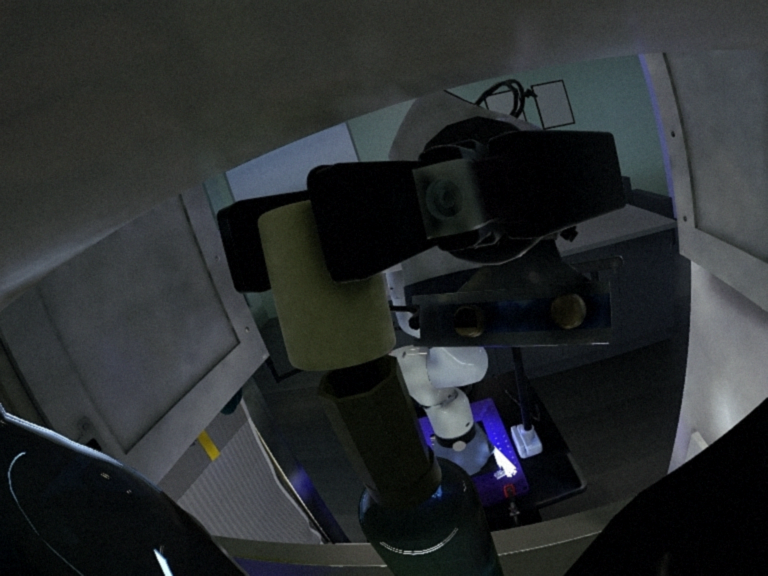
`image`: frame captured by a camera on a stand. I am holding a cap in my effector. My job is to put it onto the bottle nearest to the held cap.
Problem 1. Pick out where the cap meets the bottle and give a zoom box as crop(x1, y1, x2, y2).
crop(200, 220, 400, 420)
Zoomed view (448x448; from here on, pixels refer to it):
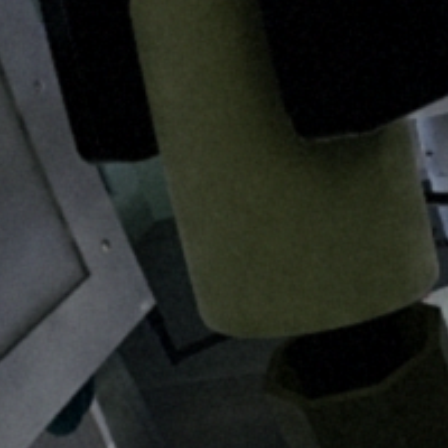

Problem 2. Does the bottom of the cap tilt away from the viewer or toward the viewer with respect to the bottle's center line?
Toward

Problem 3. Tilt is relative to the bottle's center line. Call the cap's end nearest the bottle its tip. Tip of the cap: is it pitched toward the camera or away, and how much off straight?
Toward, 10°

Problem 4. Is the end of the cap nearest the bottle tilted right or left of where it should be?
left

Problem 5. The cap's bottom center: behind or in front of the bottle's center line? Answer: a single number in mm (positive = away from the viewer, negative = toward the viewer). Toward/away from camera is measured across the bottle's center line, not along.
2

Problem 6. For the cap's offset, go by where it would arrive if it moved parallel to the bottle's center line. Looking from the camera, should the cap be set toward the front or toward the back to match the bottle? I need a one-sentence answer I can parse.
It should be set toward the front.
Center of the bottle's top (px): [352, 347]
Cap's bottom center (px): [322, 302]
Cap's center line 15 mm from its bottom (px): [294, 160]
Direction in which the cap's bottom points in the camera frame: [0.17, 0.98, 0.10]
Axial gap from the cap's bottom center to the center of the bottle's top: 5 mm
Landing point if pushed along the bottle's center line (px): [339, 344]
